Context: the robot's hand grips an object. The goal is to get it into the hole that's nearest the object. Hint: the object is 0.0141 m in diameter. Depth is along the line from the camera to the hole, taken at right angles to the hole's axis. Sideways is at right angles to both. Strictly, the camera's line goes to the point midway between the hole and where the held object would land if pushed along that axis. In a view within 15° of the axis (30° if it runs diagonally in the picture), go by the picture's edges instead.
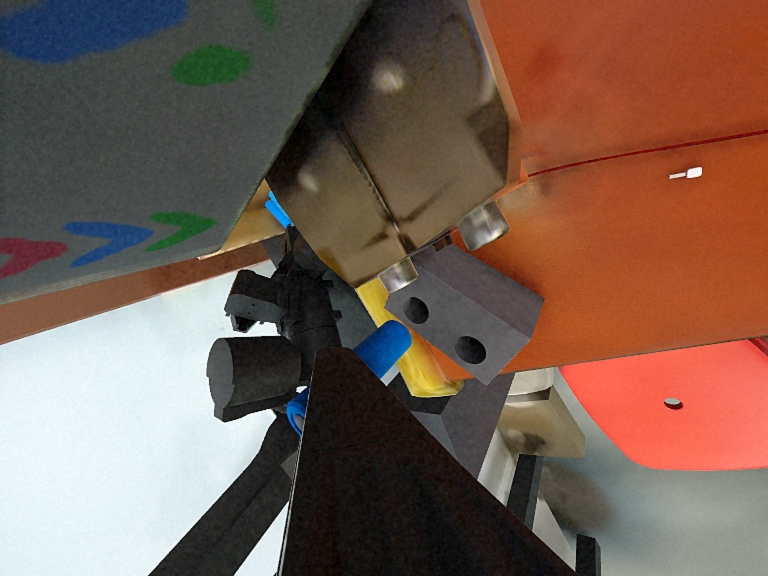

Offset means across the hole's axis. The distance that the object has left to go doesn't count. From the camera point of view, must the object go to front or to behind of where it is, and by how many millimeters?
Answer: To behind, 8.1 mm
